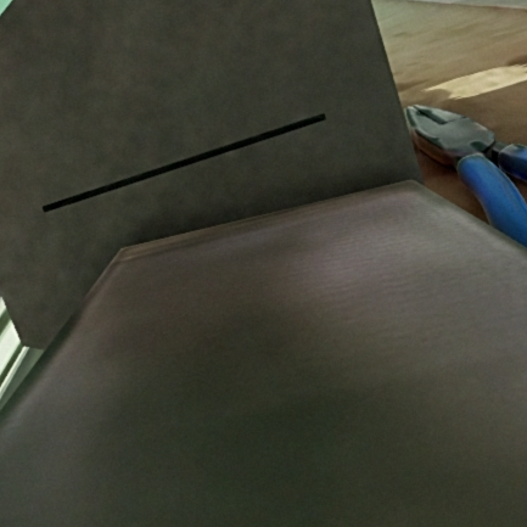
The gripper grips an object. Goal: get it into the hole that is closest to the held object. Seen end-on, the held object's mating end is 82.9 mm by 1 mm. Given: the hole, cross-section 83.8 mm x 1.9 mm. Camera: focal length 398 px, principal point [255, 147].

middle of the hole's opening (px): [183, 163]
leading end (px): [266, 215]
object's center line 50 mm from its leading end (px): [280, 309]
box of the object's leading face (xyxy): [122, 179, 411, 251]
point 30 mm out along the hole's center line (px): [158, 184]

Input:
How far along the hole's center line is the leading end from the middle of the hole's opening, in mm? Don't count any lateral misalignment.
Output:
Unclear when looking along the axis: roughly 0 to 12 mm. A look from the side would settle it.
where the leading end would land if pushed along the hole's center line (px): [265, 212]

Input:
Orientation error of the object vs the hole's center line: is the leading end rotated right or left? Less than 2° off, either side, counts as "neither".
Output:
neither

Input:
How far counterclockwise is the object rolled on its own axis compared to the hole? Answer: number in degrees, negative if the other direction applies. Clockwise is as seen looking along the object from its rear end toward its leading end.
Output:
-5

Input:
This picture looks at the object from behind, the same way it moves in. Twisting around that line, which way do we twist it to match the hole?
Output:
Counterclockwise.

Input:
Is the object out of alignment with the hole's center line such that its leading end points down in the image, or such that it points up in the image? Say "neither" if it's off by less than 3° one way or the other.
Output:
neither

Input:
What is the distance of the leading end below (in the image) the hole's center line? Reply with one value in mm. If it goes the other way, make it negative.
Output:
14.1

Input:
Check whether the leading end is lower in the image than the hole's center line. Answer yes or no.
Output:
yes
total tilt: 1°
